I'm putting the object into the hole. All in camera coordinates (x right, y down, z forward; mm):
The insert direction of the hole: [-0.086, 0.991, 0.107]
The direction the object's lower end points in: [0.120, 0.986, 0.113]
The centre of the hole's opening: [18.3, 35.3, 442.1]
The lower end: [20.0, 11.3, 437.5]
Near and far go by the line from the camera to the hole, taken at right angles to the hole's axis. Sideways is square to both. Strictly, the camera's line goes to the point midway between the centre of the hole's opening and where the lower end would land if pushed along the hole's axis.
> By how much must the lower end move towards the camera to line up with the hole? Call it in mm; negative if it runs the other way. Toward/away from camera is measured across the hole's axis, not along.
-2
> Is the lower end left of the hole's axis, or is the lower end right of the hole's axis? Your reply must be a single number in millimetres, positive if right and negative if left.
0
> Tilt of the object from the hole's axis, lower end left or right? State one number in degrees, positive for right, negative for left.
+12
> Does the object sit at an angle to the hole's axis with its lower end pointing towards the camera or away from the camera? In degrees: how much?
away, 1°
